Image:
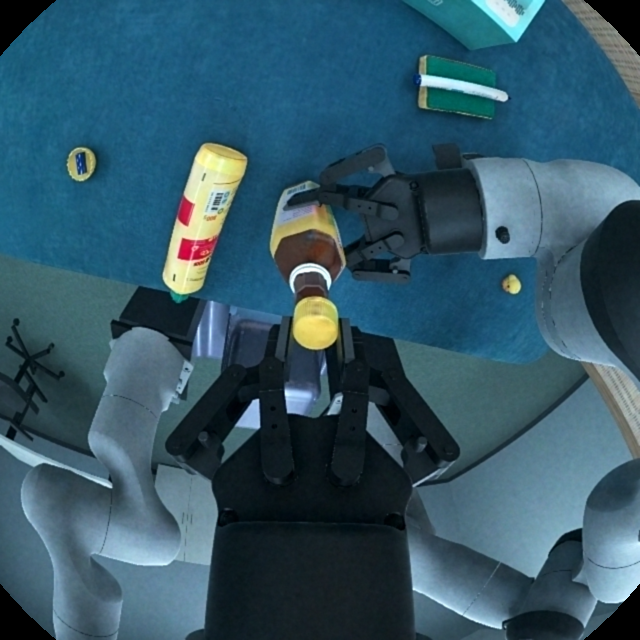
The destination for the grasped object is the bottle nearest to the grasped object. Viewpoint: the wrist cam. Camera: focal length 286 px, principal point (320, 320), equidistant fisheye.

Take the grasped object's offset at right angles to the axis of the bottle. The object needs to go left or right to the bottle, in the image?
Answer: Left
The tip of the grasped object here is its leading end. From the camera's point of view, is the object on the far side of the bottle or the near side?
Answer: The far side
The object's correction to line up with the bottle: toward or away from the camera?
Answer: Toward
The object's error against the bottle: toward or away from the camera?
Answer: Away
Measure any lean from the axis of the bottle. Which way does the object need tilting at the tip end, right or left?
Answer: Left
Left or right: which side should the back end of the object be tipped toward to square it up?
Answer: Right
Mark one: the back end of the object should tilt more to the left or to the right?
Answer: right
